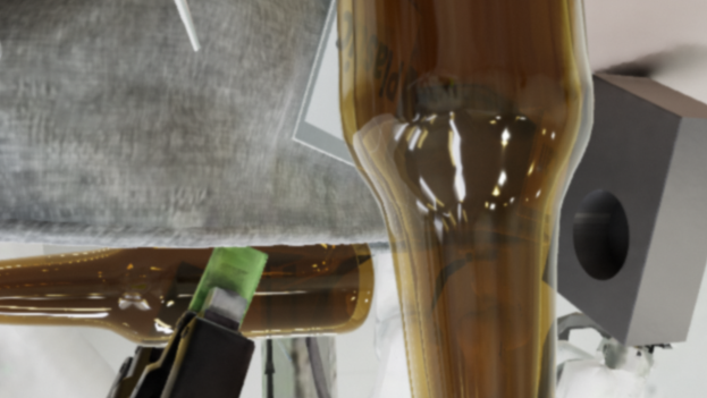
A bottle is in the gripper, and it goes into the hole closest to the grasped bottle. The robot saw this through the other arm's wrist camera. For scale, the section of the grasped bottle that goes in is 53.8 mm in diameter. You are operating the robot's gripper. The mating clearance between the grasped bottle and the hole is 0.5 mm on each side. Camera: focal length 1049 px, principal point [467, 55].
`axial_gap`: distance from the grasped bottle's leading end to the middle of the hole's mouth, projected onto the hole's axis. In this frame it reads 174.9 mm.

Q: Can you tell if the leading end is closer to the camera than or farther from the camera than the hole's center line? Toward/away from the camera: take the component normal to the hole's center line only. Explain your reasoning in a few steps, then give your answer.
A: Leading end at [356, 279], hole at [600, 234]
Gap along the axis ≈ 174.9 mm
Pushed straight in, it lands at [625, 269]
Its miss has a component of 23.5 px closer to the camera
Scale that way ≈ 1.07 px/mm
Offset = 23.5 / 1.07 = 22.0 mm
=> Closer
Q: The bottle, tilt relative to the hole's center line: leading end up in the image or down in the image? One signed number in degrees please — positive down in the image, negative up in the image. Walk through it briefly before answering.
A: Leading end at [356, 279]
50 mm back along its center line: [260, 282]
If it were straight, that would be at [261, 283]
The difference has a component of 0.7 px up in the image
At about 2.14 px/mm, that's 0.7 / 2.14 = 0.3 mm
Its tail end leans asin(0.3 / 50) = 0° that way
=> 0
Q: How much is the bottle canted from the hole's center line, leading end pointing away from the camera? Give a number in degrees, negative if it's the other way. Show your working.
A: Leading end at [356, 279]
50 mm back along its center line: [260, 282]
If it were straight, that would be at [261, 283]
The difference has a component of 0.5 px farther from the camera
At about 0.76 px/mm, that's 0.5 / 0.76 = 0.7 mm
Its tail end leans asin(0.7 / 50) = 1° that way, so its leading end points closer to the camera
=> -1
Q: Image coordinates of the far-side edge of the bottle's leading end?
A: [336, 279]
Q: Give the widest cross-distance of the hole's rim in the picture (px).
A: 91 px
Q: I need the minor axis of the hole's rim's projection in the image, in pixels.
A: 56 px
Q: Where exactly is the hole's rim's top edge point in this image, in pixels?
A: [597, 189]
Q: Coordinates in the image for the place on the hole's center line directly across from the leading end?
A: [337, 239]
